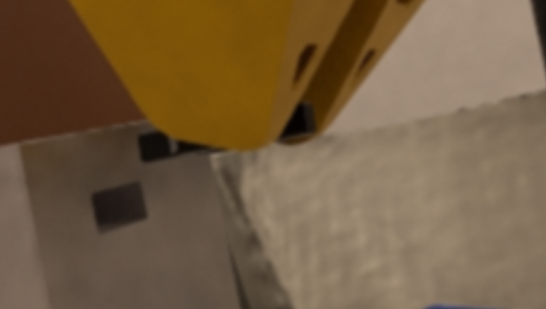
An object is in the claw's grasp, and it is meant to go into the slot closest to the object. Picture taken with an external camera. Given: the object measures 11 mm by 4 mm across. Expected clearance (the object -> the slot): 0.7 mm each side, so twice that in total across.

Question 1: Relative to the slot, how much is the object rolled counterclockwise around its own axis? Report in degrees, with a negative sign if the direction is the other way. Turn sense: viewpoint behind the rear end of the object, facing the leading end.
-6
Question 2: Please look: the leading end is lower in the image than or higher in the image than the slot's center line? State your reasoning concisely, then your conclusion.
Leading end at [145, 148], slot at [120, 206]
Gap along the axis ≈ 5.1 mm
Pushed straight in, it lands at [113, 154]
Its miss has a component of 52.5 px up in the image
Scale that way ≈ 7.42 px/mm
Offset = 52.5 / 7.42 = 7.1 mm
Answer: higher
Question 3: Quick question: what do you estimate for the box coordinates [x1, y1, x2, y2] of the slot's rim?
[90, 180, 147, 235]
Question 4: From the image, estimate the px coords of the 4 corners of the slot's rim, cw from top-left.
[90, 193], [140, 180], [147, 218], [98, 235]
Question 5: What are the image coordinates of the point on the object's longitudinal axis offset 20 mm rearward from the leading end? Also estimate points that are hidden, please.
[280, 123]
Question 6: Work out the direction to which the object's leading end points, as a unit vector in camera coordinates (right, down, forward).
[-0.87, 0.19, 0.46]
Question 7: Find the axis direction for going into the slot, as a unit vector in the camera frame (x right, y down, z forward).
[-0.86, 0.19, 0.47]
